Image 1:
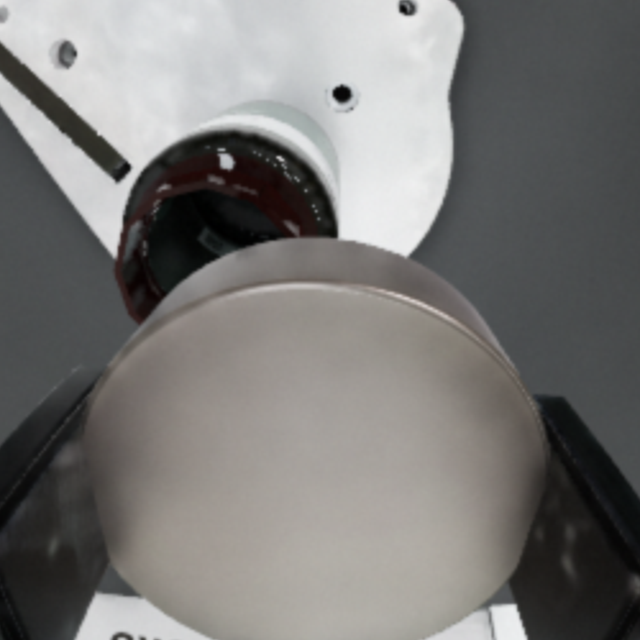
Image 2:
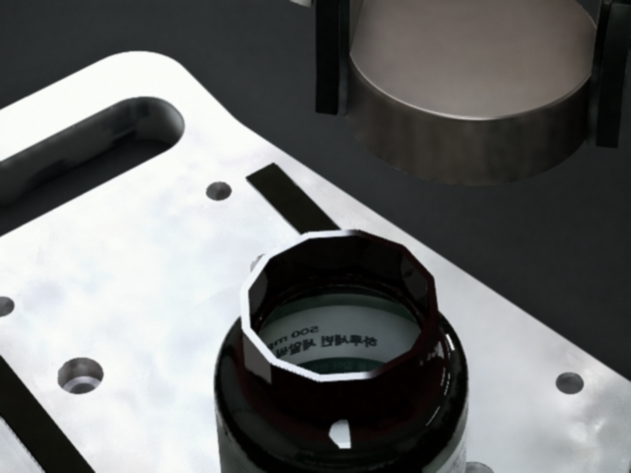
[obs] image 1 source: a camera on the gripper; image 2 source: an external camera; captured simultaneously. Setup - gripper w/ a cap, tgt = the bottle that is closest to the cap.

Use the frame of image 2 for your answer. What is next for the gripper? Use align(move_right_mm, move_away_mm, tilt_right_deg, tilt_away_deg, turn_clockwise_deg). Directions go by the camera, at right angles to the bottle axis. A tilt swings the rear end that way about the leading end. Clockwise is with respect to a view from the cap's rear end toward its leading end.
align(-29.4, -1.9, -1, -6, 0)
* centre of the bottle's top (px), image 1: (206, 277)
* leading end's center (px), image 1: (315, 434)
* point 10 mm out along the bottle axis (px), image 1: (197, 294)
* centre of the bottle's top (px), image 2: (338, 303)
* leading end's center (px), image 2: (468, 105)
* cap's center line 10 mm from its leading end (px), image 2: (470, 68)
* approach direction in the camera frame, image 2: [0.02, 0.67, 0.74]
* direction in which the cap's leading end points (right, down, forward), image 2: [0.00, 0.75, 0.67]
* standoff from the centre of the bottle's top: 64.7 mm
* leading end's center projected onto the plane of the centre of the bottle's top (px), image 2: (461, 297)
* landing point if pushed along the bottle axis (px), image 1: (326, 259)
